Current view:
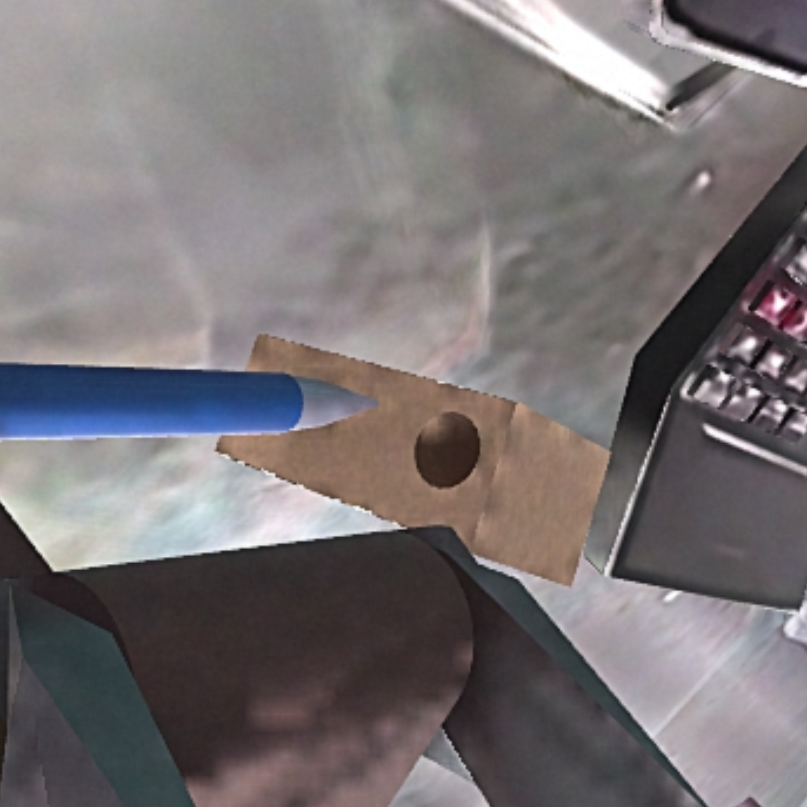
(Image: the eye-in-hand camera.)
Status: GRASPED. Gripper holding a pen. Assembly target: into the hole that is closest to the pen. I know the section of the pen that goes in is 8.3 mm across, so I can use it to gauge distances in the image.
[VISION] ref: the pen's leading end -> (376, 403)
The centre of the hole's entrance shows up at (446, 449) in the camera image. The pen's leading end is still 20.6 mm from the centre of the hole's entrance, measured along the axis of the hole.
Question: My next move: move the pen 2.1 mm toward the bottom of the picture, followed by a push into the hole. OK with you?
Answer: Not yet. Swing the pen's rear end 14° toward the top of the picture and 4° further from the camera, pivoting on its leading end. Then make that move, and guide it straight in.

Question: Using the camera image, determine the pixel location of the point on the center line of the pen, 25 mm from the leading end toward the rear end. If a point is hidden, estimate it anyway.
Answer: (266, 402)

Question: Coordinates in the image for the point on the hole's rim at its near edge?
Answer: (477, 463)

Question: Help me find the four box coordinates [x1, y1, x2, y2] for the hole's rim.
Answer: [414, 412, 480, 488]

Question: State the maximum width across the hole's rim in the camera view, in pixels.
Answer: 79

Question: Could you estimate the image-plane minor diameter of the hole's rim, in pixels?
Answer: 64

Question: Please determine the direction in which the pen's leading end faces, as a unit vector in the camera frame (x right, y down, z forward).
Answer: [0.65, 0.13, 0.75]

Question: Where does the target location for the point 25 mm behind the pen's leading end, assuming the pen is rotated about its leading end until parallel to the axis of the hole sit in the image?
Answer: (272, 355)

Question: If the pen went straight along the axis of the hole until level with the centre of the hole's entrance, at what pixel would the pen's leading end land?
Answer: (448, 436)

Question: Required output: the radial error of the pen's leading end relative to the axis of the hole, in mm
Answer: 2.3
